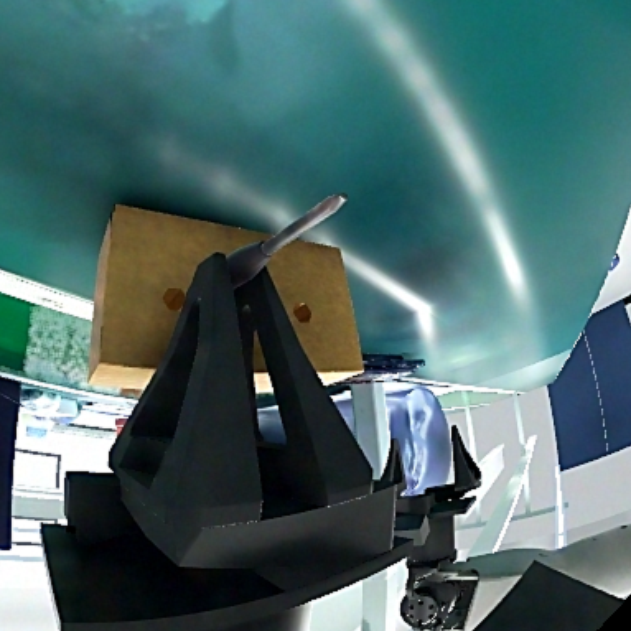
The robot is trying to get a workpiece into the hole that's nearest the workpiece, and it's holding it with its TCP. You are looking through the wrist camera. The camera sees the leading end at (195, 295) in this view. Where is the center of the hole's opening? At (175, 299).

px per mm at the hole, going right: 2.3
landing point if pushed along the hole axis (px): (189, 303)
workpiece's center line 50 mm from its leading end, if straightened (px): (254, 231)

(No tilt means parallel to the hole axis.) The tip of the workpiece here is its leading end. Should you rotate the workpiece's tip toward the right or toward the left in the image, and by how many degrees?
Toward the right, 2°

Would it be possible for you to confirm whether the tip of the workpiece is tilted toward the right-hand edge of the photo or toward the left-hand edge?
It is tilted toward the left-hand edge.

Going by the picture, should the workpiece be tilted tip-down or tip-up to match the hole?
tip-down
